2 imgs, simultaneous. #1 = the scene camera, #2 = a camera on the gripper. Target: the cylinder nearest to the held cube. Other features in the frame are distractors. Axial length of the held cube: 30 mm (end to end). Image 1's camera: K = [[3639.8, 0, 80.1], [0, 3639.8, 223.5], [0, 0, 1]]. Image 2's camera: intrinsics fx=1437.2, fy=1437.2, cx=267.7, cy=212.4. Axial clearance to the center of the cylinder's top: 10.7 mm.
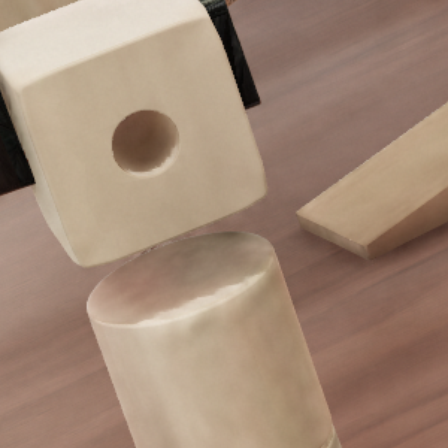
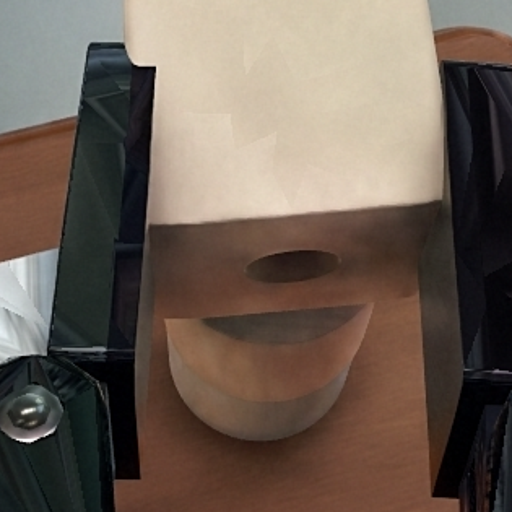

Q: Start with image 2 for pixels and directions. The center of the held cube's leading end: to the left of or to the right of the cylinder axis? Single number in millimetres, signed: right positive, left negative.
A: -0.1
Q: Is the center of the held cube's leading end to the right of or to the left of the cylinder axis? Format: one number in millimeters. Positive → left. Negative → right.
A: 0.1
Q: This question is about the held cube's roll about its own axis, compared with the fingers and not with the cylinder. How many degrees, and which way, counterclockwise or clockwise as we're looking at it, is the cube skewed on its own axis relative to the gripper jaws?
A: 8 degrees counterclockwise
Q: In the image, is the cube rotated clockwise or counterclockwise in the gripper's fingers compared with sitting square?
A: counterclockwise
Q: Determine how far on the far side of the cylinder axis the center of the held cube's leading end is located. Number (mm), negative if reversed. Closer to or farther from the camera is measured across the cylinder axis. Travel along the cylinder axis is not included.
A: -0.3
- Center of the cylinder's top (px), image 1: (178, 276)
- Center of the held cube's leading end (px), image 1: (157, 210)
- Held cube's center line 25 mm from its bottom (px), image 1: (102, 55)
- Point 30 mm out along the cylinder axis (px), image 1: (114, 92)
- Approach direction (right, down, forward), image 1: [0.32, 0.88, 0.35]
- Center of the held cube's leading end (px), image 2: (274, 196)
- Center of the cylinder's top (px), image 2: (272, 228)
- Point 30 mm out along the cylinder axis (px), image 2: (281, 120)
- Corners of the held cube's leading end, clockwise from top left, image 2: (135, 95), (388, 77), (420, 301), (151, 323)
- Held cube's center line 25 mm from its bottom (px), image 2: (283, 100)
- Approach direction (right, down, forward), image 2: [-0.03, 0.38, 0.93]
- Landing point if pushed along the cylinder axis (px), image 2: (271, 230)
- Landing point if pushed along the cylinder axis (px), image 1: (179, 275)
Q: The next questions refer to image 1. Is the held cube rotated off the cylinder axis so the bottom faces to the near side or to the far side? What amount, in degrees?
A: Near side, 1°
